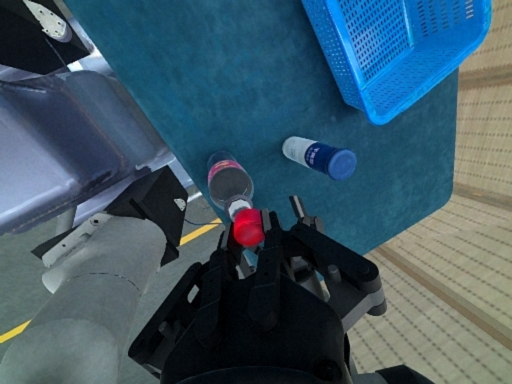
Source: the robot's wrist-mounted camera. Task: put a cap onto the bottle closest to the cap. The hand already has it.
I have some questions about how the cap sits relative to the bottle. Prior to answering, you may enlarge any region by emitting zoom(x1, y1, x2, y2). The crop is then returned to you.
zoom(190, 170, 290, 270)
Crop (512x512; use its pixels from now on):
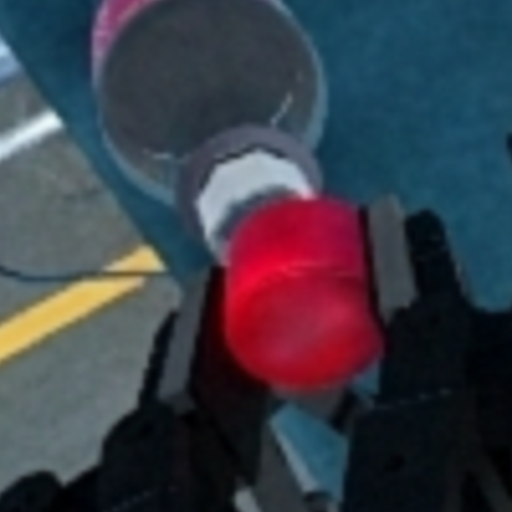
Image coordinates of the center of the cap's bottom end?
(306, 260)
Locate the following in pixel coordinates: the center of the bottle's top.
(267, 238)
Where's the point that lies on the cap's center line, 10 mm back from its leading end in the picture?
(308, 296)
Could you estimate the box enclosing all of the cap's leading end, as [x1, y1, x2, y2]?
[227, 197, 384, 319]
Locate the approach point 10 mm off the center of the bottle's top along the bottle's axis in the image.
(277, 263)
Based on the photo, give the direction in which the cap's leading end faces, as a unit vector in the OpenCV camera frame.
[-0.07, -0.51, 0.86]
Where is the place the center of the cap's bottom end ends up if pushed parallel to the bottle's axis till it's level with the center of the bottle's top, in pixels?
(290, 226)
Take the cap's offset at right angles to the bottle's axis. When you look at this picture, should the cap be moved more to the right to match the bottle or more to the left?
left
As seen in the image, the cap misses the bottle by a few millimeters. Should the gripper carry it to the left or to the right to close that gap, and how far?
To the left, 5.1 mm
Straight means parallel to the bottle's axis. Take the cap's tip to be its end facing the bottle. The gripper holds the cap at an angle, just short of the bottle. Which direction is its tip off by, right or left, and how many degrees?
Right, 13 degrees
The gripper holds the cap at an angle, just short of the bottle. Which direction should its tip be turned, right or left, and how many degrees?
Left, 13 degrees
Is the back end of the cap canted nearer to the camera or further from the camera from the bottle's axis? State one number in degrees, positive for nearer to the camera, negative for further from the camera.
-5
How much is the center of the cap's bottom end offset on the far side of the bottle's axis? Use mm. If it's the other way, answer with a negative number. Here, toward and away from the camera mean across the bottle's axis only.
-0.4
